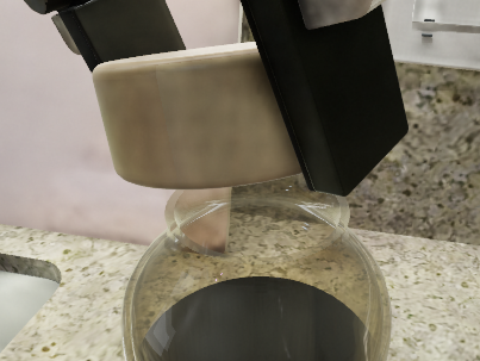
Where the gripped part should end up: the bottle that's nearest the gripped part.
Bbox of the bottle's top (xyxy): [164, 162, 351, 264]
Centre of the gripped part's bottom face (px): (241, 152)
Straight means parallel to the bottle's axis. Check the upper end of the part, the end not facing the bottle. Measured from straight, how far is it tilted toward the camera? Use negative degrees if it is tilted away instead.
-12°
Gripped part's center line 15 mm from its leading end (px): (231, 79)
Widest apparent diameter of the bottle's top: 187 px
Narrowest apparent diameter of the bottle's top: 101 px
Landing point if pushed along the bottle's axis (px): (243, 207)
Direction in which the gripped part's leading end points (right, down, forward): [0.11, 0.95, 0.30]
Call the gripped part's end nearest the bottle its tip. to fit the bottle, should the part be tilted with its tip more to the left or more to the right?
left
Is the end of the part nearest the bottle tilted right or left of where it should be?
right
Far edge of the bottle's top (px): (257, 162)
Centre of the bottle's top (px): (258, 204)
